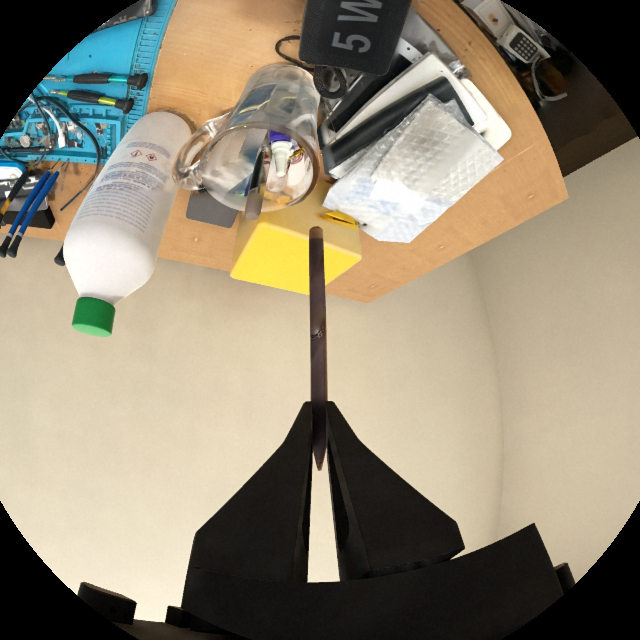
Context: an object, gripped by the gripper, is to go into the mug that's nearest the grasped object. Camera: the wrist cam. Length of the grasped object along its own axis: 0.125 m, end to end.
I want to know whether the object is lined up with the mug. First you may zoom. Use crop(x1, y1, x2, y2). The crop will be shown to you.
crop(110, 20, 450, 360)
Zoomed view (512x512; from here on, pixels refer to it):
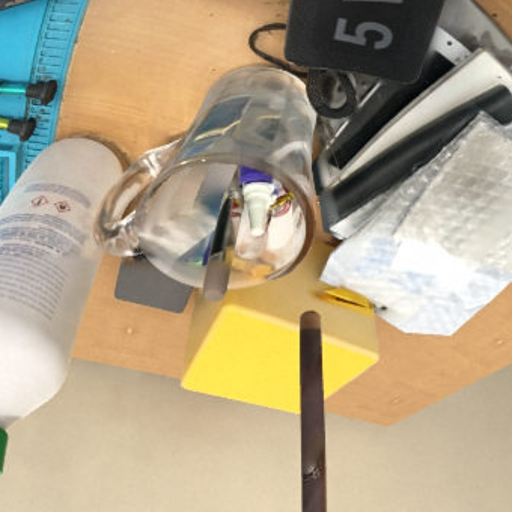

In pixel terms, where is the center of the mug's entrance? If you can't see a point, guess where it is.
[222, 233]

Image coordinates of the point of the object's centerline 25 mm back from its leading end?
[311, 371]

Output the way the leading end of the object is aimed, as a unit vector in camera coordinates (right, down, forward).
[-0.02, -0.95, 0.31]

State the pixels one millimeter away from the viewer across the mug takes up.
1.9

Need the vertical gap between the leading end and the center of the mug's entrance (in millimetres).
29.3

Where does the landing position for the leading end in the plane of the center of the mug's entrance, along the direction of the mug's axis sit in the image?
[309, 262]

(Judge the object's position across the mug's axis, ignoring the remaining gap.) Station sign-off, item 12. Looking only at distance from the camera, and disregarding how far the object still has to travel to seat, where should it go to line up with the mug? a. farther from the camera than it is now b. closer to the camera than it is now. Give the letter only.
b

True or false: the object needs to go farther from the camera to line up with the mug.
False

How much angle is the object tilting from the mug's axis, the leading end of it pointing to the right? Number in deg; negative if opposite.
0.3
